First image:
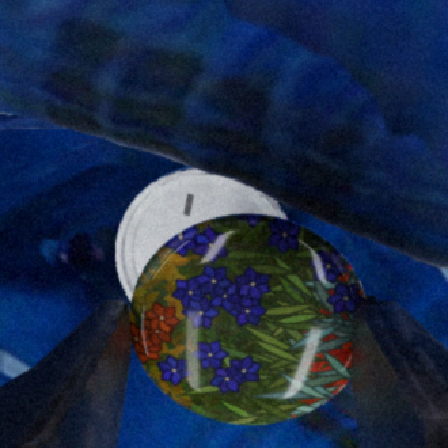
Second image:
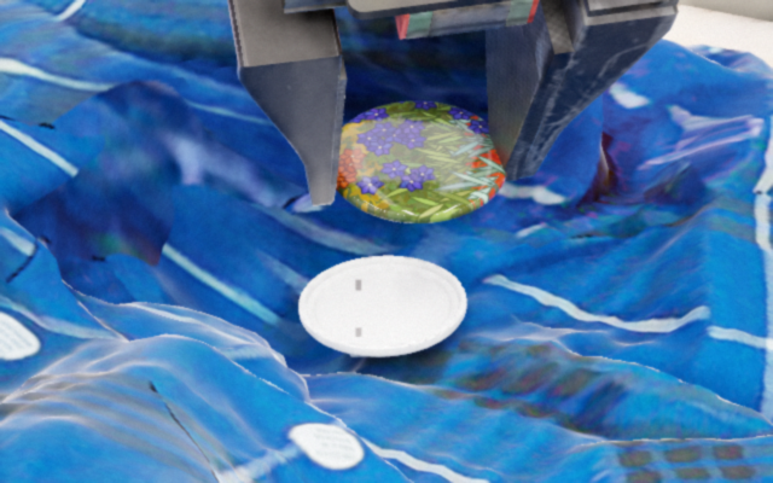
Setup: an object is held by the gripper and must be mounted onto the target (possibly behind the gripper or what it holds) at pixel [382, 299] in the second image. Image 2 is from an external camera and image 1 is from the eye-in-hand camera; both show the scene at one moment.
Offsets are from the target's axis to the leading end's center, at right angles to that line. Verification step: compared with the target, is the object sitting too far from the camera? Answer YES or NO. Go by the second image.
YES
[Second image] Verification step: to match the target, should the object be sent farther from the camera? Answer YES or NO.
NO
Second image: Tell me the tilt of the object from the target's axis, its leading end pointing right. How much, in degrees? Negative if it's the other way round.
-2
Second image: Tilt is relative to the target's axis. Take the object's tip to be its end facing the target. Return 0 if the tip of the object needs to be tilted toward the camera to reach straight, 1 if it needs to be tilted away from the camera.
0
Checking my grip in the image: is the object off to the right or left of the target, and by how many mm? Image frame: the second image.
Right, 10 mm
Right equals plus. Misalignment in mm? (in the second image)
10 mm
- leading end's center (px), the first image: (248, 319)
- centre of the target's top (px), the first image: (204, 256)
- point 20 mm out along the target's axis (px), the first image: (198, 286)
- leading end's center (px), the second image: (417, 164)
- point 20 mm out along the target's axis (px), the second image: (378, 231)
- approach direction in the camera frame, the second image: [0.05, 0.85, 0.53]
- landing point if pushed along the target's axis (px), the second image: (423, 293)
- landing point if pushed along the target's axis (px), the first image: (250, 256)
